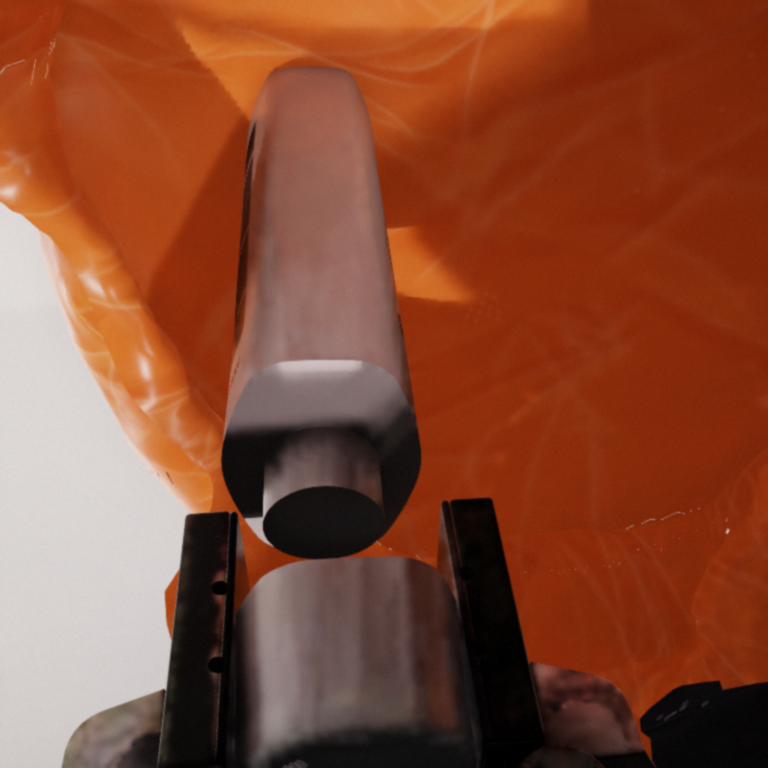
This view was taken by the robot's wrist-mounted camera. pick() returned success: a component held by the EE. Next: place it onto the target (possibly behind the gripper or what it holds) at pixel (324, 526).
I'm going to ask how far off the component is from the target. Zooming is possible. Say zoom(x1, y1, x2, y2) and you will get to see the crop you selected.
zoom(150, 368, 550, 768)
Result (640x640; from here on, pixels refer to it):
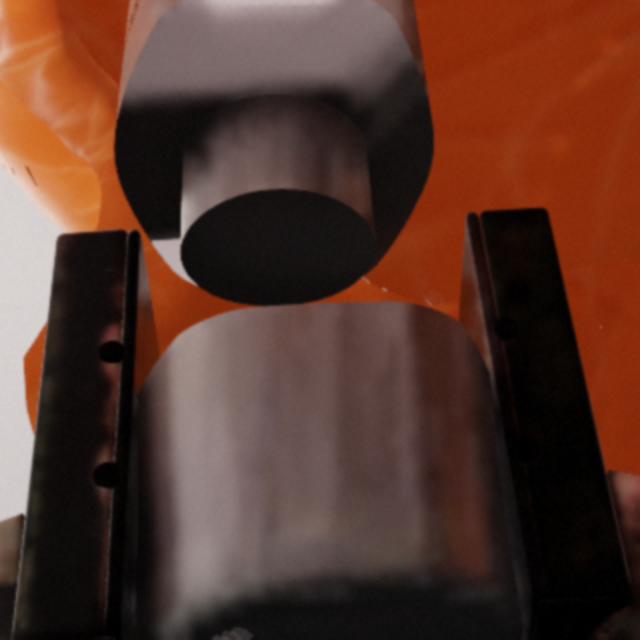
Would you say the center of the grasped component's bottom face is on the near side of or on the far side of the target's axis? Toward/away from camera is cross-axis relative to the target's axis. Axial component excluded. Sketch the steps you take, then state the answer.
Leading end at (313, 425), target at (278, 252)
Gap along the axis ≈ 16.5 mm
Pushed straight on, it lands at (306, 269)
Its miss has a component of 17.5 px to the far side
Scale that way ≈ 6.49 px/mm
Offset = 17.5 / 6.49 = 2.7 mm
=> far side
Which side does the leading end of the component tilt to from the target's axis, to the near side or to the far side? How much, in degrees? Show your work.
Leading end at (313, 425)
10 mm back along its center line: (320, 542)
If it were straight, that would be at (318, 535)
The difference has a component of 8.0 px to the far side
At about 5.81 px/mm, that's 8.0 / 5.81 = 1.4 mm
Its tail end leans asin(1.4 / 10) = 8° that way, so its leading end points to the near side
=> near side, 8°
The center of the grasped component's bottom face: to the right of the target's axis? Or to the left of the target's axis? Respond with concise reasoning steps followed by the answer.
Leading end at (313, 425), target at (278, 252)
Gap along the axis ≈ 16.5 mm
Pushed straight on, it lands at (306, 269)
Its miss has a component of 26.9 px right
Scale that way ≈ 10.73 px/mm
Offset = 26.9 / 10.73 = 2.5 mm
=> right
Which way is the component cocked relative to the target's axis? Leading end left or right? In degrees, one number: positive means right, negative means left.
-1
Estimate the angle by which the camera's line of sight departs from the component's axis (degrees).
67°
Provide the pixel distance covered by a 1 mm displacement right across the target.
10.8
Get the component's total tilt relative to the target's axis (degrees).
8°
